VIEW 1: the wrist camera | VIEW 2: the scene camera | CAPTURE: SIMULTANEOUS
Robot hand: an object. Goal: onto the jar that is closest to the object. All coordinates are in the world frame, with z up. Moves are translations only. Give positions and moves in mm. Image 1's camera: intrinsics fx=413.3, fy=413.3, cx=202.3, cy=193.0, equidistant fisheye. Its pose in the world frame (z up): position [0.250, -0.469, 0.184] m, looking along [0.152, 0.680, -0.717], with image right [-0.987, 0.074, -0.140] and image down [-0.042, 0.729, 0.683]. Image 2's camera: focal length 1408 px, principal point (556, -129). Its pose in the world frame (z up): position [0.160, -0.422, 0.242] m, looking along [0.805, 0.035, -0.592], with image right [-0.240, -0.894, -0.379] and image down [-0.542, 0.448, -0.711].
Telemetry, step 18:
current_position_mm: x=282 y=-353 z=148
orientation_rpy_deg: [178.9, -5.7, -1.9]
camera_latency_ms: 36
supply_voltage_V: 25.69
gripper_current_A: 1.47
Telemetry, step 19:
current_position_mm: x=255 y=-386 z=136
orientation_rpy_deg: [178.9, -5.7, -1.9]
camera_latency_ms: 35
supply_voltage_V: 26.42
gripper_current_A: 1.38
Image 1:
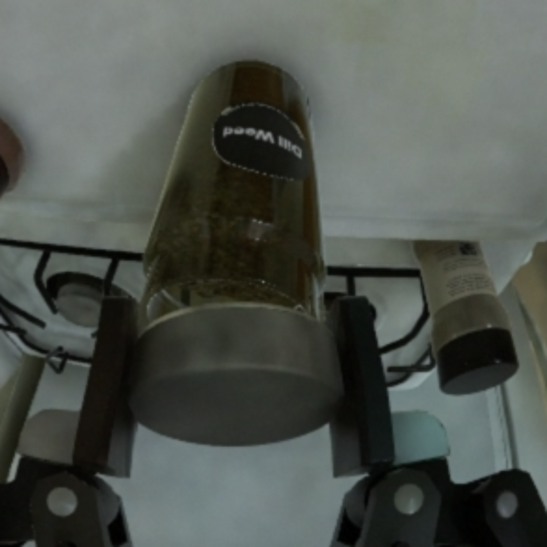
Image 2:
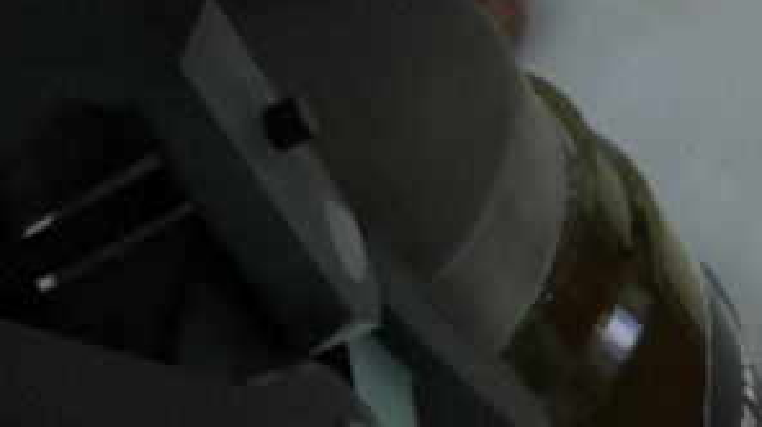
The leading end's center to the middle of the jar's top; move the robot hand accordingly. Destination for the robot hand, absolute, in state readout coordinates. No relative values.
x=257 y=-391 z=130

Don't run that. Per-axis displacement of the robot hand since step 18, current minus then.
x=-27 y=-33 z=-12

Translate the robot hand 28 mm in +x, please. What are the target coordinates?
x=283 y=-386 z=136
